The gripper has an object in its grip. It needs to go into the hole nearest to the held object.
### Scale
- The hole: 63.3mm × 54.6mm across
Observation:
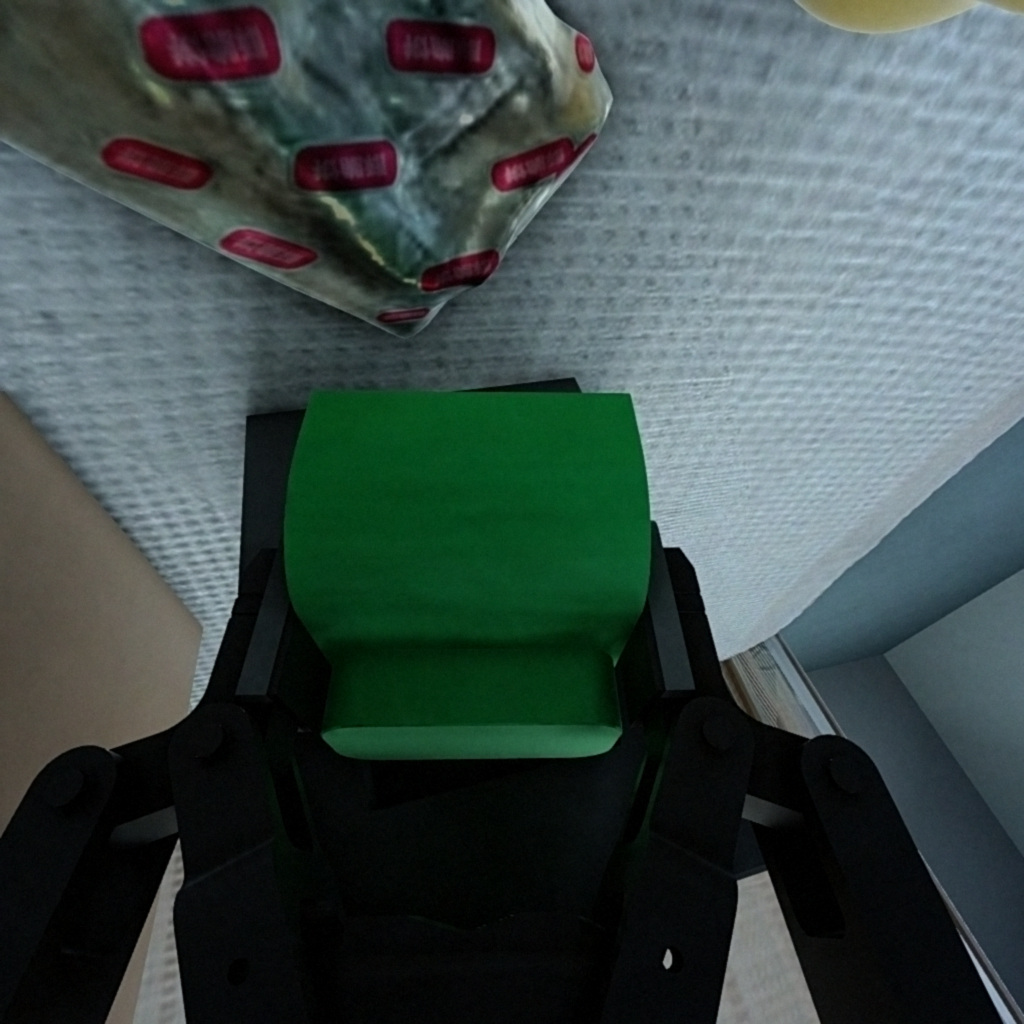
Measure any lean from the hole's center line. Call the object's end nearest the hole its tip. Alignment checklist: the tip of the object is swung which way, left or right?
right
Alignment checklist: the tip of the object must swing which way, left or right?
left
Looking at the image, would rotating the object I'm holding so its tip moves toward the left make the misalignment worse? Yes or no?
No
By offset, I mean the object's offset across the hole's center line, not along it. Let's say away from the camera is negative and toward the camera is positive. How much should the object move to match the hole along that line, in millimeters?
+3.2 mm
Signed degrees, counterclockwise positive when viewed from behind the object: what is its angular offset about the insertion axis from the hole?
-13
